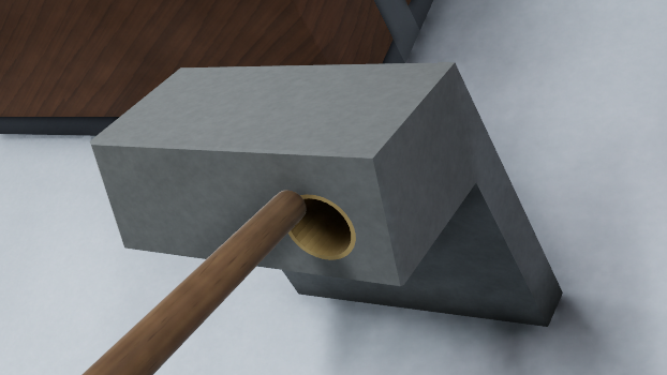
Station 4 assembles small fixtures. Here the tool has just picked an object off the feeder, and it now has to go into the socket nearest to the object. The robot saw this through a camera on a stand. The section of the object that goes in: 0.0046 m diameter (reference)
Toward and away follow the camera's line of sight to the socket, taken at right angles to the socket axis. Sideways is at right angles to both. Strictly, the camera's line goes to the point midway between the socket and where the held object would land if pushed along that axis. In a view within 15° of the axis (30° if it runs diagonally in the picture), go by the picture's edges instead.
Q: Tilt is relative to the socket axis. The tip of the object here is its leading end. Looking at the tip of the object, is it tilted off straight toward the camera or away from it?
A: Away
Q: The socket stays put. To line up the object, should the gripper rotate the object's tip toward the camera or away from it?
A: Rotate the tip 2.0° toward the camera.
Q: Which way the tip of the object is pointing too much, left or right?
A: It points too much to the right.
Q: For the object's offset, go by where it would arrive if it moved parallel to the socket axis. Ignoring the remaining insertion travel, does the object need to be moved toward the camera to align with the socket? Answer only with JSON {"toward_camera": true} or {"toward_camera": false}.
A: {"toward_camera": false}
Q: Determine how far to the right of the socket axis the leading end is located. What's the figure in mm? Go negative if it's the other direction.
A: -4.4
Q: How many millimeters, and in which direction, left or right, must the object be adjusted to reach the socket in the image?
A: 4.4 mm, right
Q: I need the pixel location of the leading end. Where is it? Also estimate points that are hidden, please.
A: (293, 202)
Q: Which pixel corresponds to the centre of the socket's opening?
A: (318, 227)
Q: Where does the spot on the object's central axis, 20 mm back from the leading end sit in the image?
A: (210, 283)
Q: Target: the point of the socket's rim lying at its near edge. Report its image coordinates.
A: (335, 208)
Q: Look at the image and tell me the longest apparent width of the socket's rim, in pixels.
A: 70
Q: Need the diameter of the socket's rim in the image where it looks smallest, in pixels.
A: 49
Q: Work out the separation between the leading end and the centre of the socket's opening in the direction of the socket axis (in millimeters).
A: 1.2
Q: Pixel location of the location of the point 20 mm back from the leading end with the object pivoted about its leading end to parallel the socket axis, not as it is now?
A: (212, 291)
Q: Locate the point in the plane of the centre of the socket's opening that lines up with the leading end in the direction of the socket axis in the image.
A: (297, 197)
